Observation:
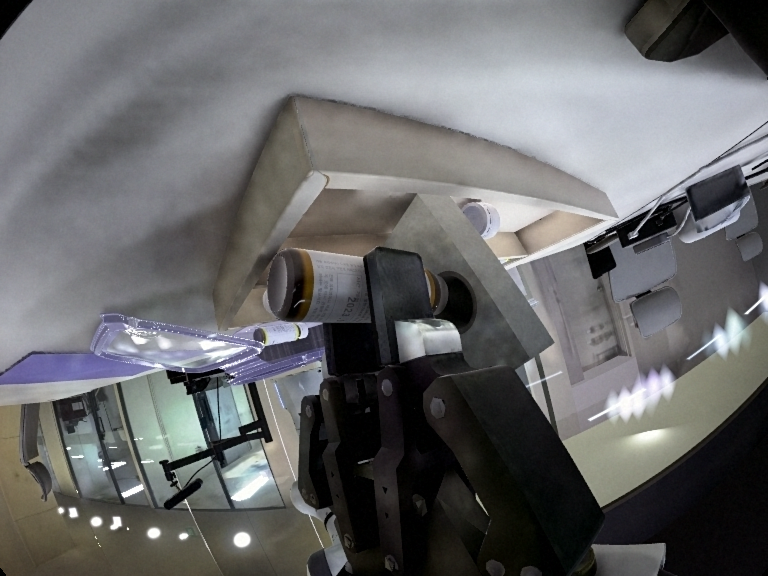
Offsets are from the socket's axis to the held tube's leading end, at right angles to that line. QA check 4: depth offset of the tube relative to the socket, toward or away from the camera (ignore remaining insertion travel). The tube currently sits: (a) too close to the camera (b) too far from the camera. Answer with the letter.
b
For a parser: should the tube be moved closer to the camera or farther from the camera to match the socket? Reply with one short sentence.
It should be moved closer to the camera.
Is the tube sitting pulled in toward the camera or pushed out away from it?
Pushed out away from the camera, 4.2 mm.
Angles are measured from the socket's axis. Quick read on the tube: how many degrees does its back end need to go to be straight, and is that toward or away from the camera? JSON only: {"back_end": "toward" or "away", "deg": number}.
{"back_end": "away", "deg": 2}
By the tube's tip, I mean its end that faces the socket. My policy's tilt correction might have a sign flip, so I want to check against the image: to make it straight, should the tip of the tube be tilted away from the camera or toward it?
The tip should be tilted toward the camera.
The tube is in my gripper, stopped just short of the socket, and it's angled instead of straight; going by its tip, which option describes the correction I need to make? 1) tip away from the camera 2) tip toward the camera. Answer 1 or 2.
2
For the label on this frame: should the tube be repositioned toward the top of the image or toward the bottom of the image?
Bottom
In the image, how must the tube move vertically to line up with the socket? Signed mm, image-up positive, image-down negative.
-5.4 mm
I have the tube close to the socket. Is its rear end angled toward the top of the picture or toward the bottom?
Top
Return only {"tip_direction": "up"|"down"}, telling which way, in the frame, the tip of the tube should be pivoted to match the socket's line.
{"tip_direction": "up"}
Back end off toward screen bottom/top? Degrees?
Toward screen top, 11°
